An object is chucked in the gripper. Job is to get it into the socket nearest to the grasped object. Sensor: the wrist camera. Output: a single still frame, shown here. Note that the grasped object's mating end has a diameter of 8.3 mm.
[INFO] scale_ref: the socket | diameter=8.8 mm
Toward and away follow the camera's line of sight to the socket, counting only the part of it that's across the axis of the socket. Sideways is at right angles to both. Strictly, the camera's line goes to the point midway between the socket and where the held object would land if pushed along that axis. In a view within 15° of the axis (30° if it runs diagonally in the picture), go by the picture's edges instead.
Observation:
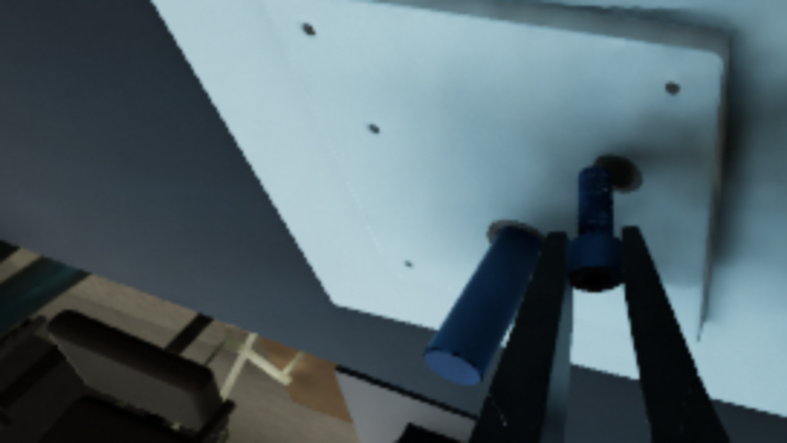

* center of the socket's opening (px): [617, 174]
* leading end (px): [595, 174]
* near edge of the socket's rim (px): [622, 163]
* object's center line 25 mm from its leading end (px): [596, 266]
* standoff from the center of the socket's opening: 3 mm
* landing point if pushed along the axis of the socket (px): [599, 165]
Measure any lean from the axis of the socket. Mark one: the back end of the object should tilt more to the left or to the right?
left
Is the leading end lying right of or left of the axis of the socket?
left
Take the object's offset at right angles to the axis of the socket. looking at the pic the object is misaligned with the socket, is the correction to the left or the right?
to the right
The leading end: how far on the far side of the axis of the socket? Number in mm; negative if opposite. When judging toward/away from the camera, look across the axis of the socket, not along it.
0
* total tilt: 22°
